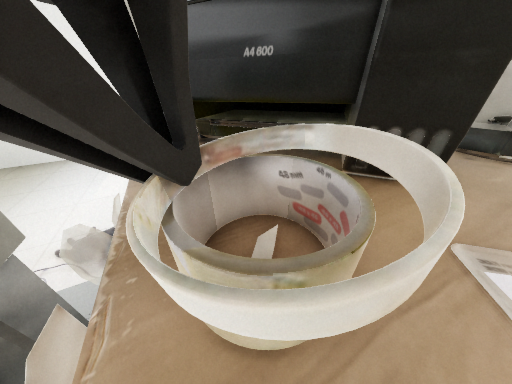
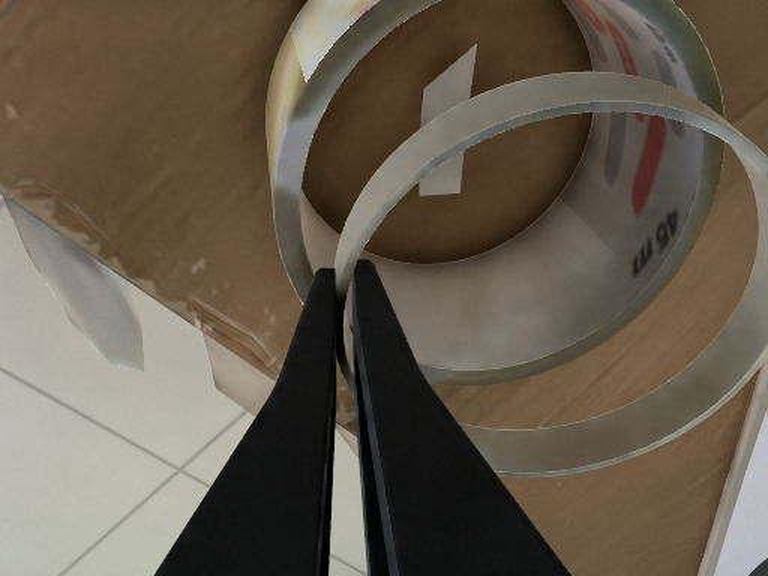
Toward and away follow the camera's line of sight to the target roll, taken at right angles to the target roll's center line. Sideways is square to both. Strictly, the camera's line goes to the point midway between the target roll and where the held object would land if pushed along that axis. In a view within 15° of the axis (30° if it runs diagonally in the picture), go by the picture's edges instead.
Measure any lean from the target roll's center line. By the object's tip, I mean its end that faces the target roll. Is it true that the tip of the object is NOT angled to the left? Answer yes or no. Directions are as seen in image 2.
yes

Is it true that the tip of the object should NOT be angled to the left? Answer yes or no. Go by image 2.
no

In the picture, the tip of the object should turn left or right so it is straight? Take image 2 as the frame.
left

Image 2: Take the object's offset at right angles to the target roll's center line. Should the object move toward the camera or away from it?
toward
